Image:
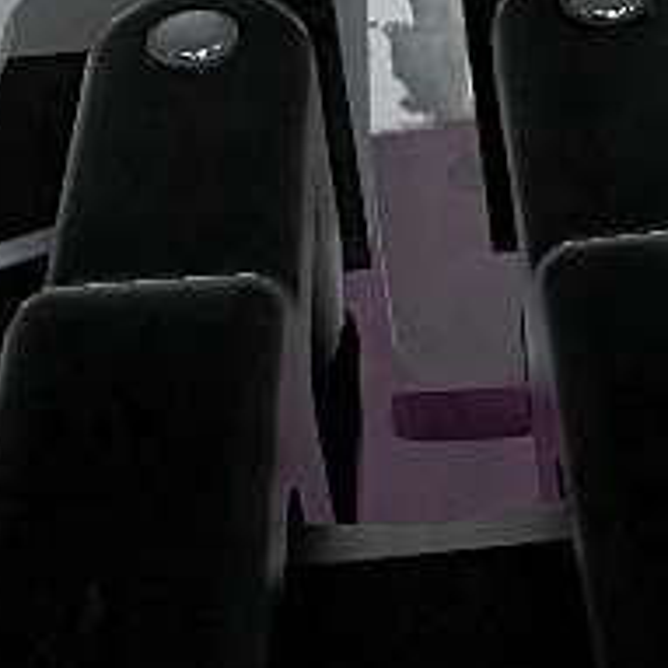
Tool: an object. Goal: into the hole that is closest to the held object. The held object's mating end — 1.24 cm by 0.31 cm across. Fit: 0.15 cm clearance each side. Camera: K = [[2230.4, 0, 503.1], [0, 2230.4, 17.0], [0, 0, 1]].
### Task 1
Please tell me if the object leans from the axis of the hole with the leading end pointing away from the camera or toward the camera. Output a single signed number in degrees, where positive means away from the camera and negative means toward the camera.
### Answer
1
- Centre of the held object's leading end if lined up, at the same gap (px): (470, 360)
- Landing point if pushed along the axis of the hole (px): (477, 432)
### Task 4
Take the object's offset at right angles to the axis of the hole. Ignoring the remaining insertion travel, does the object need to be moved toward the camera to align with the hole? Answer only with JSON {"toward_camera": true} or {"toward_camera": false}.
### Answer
{"toward_camera": false}
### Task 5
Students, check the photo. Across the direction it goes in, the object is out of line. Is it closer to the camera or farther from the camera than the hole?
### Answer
Closer
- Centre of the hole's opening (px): (476, 414)
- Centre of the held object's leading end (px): (471, 379)
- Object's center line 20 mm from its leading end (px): (452, 210)
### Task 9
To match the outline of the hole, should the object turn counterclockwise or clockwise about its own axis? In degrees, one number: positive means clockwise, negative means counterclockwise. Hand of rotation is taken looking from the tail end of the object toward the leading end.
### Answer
0
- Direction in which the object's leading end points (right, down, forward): [0.07, 0.78, 0.62]
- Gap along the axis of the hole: 6.8 mm
